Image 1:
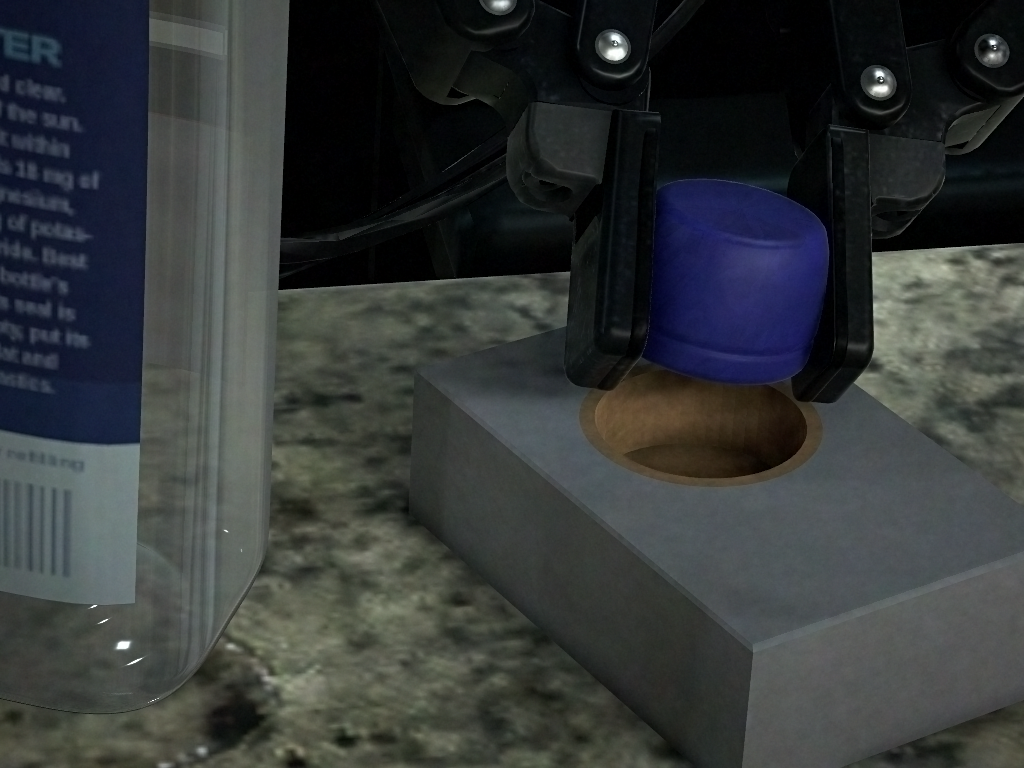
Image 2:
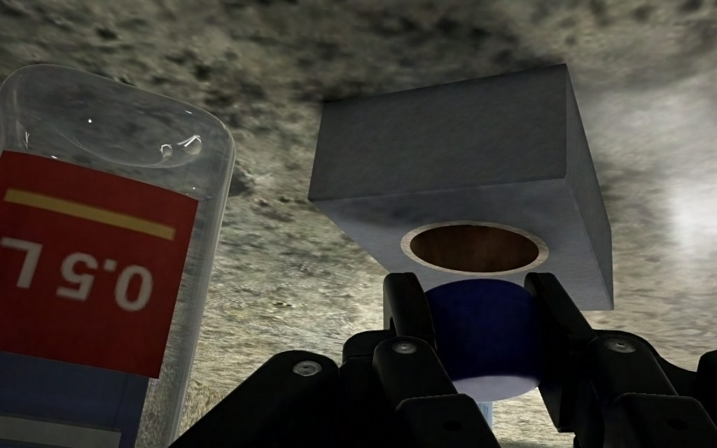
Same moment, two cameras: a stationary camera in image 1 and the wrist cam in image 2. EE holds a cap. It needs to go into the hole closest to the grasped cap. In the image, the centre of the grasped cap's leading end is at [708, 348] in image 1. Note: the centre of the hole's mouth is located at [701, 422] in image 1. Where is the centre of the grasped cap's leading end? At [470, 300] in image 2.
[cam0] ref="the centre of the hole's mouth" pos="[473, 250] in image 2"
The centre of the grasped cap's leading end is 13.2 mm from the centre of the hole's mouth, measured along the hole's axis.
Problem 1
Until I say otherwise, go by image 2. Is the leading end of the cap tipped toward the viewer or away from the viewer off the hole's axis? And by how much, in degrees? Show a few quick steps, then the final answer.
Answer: Leading end at [470, 300]
20 mm back along its center line: [479, 379]
If it were straight, that would be at [465, 380]
The difference has a component of 1.1 px toward the viewer
At about 0.8 px/mm, that's 1.1 / 0.8 = 1.4 mm
Its tail end leans asin(1.4 / 20) = 4° that way, so its leading end points away from the viewer
So: 4° away
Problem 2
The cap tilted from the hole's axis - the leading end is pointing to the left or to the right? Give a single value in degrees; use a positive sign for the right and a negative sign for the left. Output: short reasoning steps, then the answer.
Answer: Leading end at [470, 300]
20 mm back along its center line: [479, 379]
If it were straight, that would be at [465, 380]
The difference has a component of 13.4 px to the right
At about 4.28 px/mm, that's 13.4 / 4.28 = 3.1 mm
Its tail end leans asin(3.1 / 20) = 9° that way, so its leading end points to the left
So: -9
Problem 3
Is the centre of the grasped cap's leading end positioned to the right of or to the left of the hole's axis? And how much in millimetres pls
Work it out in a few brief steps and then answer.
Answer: Leading end at [470, 300], hole at [473, 250]
Gap along the axis ≈ 13.2 mm
Pushed straight in, it lands at [473, 251]
Its miss has a component of 0.0 px to the left
Scale that way ≈ 3.92 px/mm
Offset = 0.0 / 3.92 = 0.0 mm
So: 0.0 mm
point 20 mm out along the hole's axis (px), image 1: [711, 308]
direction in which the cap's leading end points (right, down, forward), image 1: [-0.18, 0.90, 0.40]
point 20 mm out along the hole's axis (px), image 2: [468, 326]
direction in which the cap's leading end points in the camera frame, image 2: [-0.02, -0.88, 0.47]
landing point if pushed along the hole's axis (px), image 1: [701, 422]
